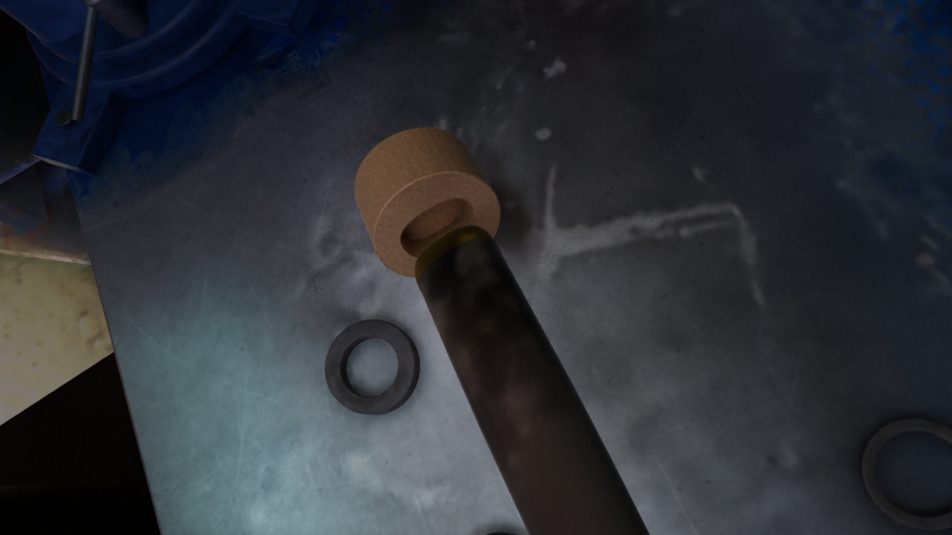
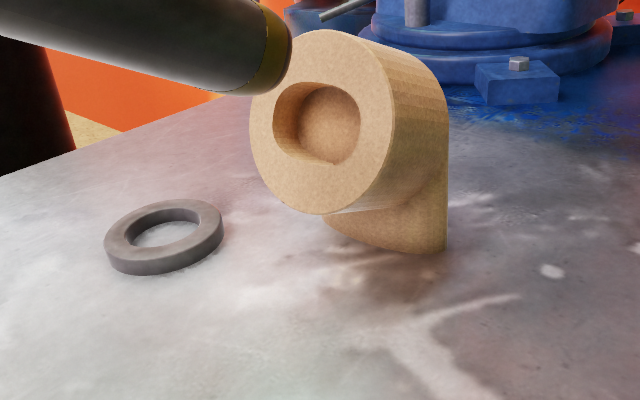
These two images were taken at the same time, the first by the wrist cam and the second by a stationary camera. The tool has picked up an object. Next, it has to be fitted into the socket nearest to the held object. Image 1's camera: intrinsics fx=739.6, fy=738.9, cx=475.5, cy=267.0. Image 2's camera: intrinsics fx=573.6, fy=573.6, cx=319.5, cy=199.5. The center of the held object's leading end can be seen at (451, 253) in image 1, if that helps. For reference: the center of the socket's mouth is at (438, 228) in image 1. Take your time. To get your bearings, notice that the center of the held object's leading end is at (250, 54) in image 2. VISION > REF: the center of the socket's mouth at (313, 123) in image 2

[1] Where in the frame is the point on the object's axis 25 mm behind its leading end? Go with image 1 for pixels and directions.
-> (473, 296)

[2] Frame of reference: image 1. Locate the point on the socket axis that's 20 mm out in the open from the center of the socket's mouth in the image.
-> (454, 260)

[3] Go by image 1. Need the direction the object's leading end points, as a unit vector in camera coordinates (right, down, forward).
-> [-0.31, -0.58, 0.76]

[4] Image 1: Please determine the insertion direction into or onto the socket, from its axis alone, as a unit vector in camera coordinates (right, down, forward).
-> [-0.34, -0.64, 0.69]

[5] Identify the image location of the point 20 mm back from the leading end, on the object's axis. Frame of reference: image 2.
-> (184, 31)

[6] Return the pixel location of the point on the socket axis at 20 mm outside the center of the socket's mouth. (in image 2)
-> (265, 118)

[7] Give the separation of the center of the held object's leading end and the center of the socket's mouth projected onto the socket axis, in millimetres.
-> 31.0

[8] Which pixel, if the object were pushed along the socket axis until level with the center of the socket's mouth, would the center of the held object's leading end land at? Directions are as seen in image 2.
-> (328, 71)

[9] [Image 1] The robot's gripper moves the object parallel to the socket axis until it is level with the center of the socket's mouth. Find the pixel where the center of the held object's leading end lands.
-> (426, 201)

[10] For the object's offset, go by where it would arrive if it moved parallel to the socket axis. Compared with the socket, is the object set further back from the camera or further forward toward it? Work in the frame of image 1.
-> Further forward

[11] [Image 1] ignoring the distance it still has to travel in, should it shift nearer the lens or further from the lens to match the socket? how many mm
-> further from the lens, 15.0 mm

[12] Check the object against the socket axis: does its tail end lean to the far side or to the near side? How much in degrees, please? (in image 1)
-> 5 deg to the near side

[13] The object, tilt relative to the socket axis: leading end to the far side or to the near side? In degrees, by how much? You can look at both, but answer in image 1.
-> 5 deg to the far side

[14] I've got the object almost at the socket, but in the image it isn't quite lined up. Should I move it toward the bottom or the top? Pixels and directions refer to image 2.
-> bottom

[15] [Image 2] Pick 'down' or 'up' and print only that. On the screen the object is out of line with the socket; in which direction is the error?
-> up
